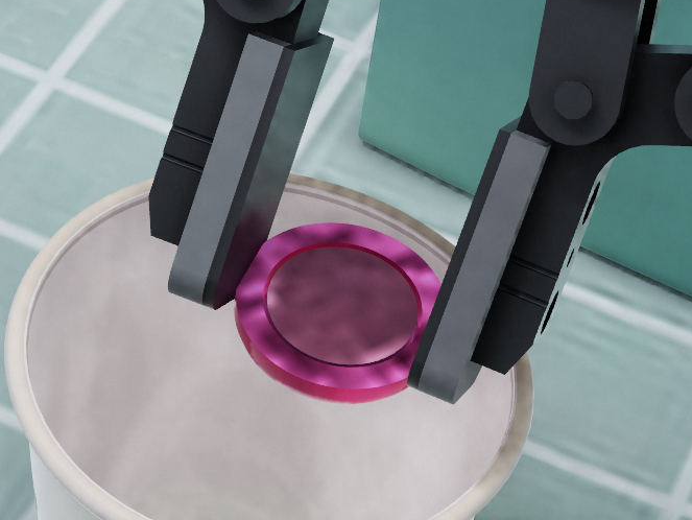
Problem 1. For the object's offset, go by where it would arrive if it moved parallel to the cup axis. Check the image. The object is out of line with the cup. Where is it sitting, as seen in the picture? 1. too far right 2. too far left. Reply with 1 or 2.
1
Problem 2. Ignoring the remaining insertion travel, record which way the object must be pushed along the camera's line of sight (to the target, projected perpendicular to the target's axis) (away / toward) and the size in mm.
Toward, 4 mm
